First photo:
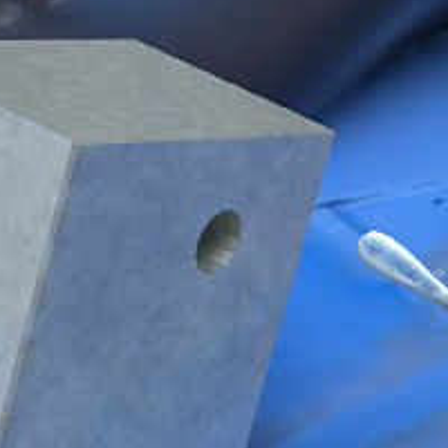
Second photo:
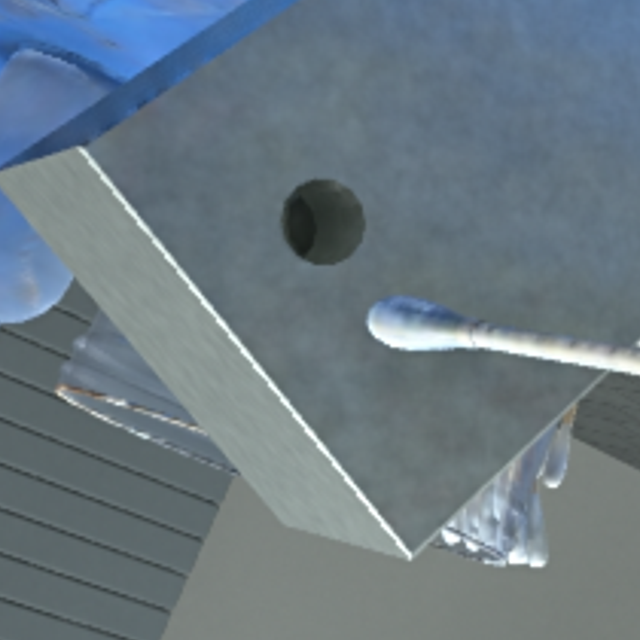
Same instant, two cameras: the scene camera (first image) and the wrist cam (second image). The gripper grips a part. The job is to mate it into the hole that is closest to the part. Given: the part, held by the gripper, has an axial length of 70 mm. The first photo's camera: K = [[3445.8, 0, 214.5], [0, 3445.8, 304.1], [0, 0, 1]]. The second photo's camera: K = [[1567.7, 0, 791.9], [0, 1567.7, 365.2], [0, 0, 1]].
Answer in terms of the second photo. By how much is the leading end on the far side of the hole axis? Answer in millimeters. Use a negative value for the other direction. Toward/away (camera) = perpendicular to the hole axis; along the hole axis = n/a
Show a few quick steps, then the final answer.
The second photo: leading end at (378, 317), hole at (324, 222)
The first photo: leading end at (364, 241), hole at (218, 241)
Let g be the gap along the axis, d the offset away from the second photo's camera, and s the offset downward in the second photo
s ≈ 9.4 mm
In the second photo it looks 3.4 mm out along the axis: 0.38 g + 0.92 d - 0.07 s = 3.4
In the first photo it looks 16.3 mm out along the axis: 0.83 g - 0.15 d - 0.54 s = 16.3
Solving: g = 24.7 mm, d = -5.8 mm
So: -5.8

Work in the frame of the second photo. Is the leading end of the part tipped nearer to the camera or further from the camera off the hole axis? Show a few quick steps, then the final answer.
If it were straight, the part would be seen about 24° from end-on
It's seen about 34° from end-on
Its tail end leans 34 - 24 = 10° further from the camera, so its leading end points nearer to the camera
So: nearer
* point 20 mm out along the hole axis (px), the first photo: (334, 298)
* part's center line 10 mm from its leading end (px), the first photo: (414, 276)
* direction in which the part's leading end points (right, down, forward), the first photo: [-0.60, -0.45, 0.67]
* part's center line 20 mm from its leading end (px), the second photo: (519, 341)
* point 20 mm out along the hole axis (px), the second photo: (407, 212)
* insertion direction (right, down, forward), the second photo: [-0.62, -0.02, 0.78]
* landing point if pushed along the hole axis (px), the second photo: (276, 317)
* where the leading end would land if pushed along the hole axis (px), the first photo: (217, 170)

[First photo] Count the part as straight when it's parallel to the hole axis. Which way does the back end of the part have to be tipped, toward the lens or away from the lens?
Away from the lens

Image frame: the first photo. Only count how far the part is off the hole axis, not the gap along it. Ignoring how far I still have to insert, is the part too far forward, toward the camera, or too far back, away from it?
It's too far forward.

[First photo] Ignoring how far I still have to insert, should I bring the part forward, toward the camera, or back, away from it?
I should bring it back.

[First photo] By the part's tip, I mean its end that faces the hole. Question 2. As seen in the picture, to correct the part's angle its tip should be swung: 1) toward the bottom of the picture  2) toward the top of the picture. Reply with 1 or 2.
1

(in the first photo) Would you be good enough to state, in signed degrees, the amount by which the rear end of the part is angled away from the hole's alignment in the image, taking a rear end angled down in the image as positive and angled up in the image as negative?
+7°
